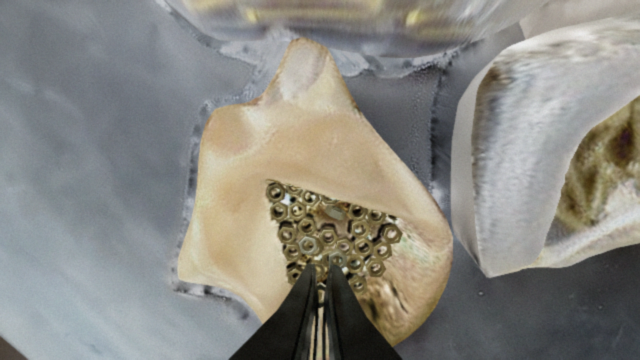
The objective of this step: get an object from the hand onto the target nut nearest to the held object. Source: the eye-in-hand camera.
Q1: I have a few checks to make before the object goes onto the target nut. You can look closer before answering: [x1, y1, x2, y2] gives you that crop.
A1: [280, 250, 380, 350]
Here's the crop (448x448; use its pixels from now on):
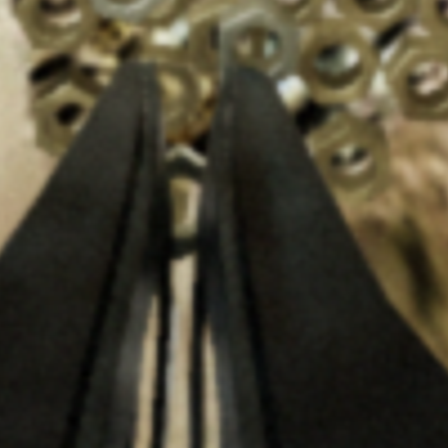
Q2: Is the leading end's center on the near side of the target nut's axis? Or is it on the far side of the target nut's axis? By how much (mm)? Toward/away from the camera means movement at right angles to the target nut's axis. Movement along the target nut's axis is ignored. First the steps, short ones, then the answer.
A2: Leading end at x=180, y=195, target nut at x=159, y=96
Gap along the axis ≈ 11.2 mm
Pushed straight on, it lands at x=185, y=132
Its miss has a component of 32.8 px to the far side
Scale that way ≈ 9.22 px/mm
Offset = 32.8 / 9.22 = 3.6 mm
Final answer: far side, 3.6 mm
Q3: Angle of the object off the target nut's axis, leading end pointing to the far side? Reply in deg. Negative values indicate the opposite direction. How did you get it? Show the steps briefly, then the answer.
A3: If it were straight, the object would be seen about 32° from end-on
It's seen about 14° from end-on
Its back end leans 32 - 14 = 18° to the near side, so its leading end points to the far side
Final answer: 18
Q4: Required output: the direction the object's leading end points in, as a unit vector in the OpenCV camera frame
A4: [0.01, 0.19, 0.98]
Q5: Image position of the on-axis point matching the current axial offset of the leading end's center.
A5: x=151, y=155
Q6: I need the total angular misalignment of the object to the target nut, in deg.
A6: 17°
